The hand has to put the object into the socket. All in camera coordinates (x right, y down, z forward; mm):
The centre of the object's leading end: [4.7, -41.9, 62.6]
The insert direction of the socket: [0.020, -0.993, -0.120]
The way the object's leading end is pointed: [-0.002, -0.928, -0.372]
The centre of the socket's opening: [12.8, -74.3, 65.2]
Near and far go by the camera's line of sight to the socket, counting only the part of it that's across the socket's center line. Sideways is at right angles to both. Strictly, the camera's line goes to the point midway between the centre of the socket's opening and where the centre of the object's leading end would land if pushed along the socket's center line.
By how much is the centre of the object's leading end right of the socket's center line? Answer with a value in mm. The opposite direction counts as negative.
-6.7
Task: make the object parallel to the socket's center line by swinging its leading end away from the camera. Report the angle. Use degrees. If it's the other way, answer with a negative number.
+15
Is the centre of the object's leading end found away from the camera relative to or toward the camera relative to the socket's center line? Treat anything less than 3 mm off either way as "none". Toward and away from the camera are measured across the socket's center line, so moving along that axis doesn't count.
toward
